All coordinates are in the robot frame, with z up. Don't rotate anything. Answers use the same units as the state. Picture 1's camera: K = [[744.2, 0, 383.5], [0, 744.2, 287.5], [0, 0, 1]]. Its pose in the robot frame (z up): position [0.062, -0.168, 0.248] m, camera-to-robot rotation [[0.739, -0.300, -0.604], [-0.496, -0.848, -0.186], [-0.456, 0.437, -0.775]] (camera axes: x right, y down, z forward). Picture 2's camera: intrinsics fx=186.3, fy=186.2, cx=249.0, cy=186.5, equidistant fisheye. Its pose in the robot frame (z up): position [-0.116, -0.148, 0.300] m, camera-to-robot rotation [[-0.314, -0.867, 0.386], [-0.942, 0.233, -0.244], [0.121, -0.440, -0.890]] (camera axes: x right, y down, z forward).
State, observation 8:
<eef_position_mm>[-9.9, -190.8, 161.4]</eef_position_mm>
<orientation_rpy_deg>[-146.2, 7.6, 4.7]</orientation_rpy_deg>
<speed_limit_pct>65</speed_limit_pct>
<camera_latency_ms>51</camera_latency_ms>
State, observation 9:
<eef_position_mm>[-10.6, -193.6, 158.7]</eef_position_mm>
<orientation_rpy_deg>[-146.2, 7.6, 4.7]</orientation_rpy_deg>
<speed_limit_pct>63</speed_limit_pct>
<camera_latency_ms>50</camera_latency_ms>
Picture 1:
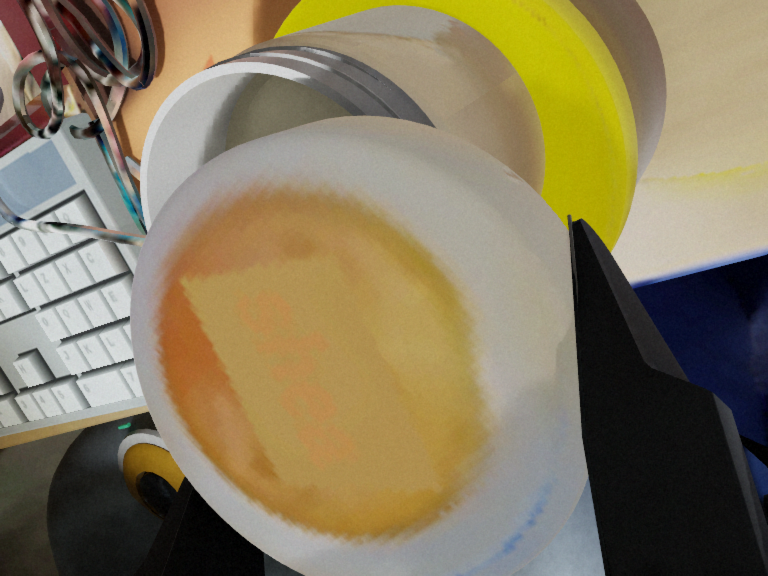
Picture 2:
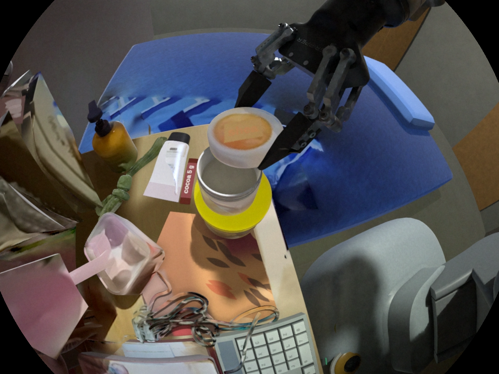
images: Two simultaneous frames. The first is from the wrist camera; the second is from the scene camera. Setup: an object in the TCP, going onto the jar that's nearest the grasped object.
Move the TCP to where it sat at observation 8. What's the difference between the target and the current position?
[0.7, 2.8, 2.7]

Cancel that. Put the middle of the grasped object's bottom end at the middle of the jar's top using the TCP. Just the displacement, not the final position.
[-17.6, 19.7, -11.4]
